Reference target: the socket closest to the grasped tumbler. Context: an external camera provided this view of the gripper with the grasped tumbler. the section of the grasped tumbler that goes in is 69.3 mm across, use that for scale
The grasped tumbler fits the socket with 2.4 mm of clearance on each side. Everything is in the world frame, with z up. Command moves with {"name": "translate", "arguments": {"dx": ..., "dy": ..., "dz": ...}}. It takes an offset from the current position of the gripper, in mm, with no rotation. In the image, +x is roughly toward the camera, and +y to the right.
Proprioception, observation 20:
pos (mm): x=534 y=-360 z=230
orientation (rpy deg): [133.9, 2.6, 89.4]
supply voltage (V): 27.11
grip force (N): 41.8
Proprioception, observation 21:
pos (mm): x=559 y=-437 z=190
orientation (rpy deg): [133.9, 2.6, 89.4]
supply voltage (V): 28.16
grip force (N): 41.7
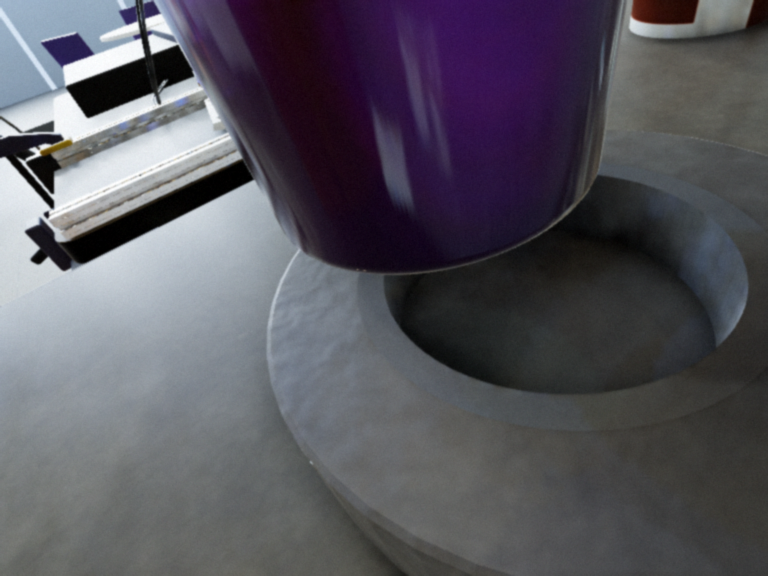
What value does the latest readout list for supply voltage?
28.16 V
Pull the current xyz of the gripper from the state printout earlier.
x=559 y=-437 z=190
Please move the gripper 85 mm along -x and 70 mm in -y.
{"name": "translate", "arguments": {"dx": -85, "dy": -70, "dz": 0}}
